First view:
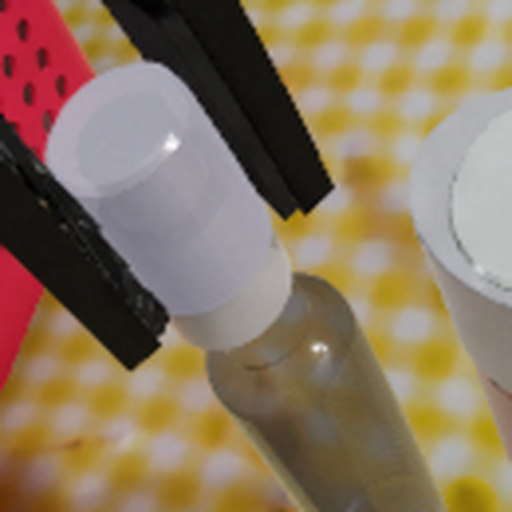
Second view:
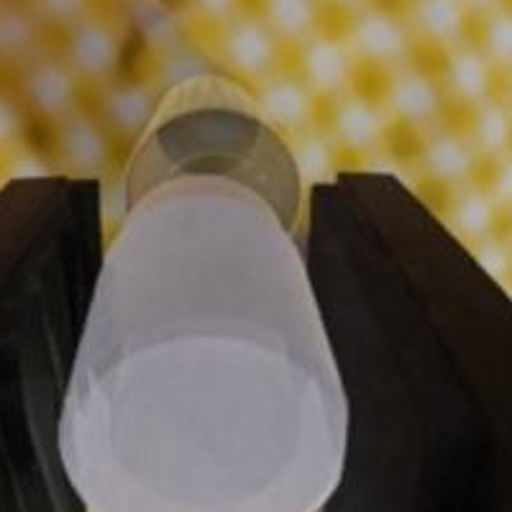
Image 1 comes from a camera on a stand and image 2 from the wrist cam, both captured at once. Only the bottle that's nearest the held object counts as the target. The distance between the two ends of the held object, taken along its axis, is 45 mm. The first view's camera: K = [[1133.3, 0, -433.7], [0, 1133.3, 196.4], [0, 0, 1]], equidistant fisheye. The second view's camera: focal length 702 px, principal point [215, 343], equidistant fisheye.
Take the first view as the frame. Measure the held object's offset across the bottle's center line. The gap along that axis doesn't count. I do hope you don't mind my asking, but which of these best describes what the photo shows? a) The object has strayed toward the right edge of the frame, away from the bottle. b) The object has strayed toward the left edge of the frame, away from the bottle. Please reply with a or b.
b
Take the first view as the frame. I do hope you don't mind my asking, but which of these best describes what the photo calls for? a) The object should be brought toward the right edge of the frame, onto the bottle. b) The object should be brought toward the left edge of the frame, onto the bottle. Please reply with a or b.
a
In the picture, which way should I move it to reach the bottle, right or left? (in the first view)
right
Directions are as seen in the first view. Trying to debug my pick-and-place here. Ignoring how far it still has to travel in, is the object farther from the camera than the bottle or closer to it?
Closer
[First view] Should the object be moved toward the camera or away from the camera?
away from the camera
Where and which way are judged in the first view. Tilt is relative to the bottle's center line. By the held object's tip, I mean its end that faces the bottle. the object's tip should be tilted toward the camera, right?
yes
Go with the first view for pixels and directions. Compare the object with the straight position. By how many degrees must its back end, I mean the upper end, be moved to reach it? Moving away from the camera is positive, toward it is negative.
+2°
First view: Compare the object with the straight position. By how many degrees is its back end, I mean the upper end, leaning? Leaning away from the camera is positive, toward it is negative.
-2°
